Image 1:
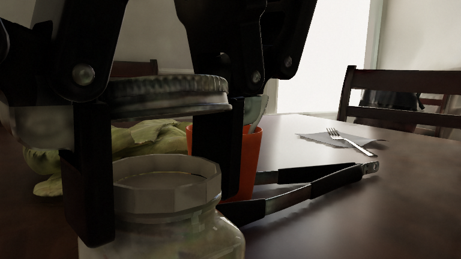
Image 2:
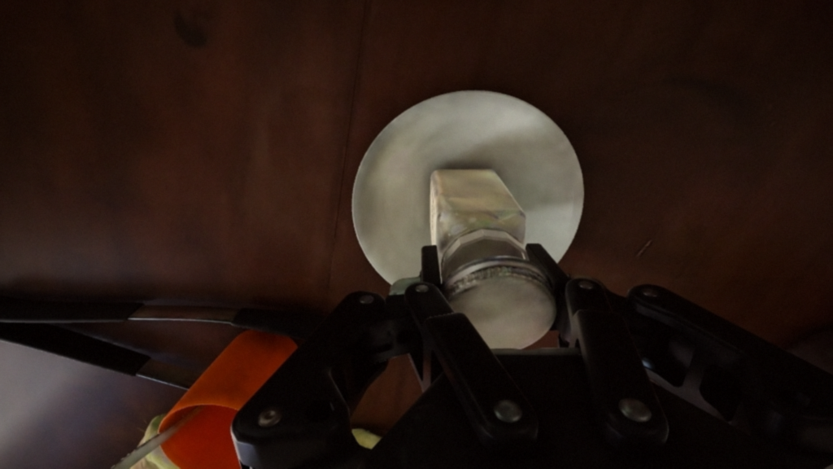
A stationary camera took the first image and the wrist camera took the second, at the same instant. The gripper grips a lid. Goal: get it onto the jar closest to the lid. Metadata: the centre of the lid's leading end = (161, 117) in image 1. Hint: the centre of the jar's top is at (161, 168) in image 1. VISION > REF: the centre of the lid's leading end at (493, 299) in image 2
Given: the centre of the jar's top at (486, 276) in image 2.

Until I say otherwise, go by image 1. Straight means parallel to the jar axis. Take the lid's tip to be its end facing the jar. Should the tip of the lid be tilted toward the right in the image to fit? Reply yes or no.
no
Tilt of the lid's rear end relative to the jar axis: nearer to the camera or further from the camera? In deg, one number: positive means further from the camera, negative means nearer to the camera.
9
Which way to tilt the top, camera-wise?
Toward the camera.
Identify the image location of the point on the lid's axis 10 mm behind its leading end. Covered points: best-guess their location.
(158, 85)
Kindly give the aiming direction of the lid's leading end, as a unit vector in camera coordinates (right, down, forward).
[0.09, 1.00, 0.03]
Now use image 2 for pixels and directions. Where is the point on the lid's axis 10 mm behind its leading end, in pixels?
(497, 319)
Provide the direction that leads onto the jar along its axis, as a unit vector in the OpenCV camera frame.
[0.00, -0.42, 0.91]
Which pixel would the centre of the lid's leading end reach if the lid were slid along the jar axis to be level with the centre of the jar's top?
(486, 277)
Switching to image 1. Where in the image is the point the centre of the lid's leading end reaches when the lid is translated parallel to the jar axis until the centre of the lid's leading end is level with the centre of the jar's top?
(161, 167)
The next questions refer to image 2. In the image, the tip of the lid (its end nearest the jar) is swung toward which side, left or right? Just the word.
right
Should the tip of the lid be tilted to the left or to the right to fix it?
The tip should be tilted to the left.
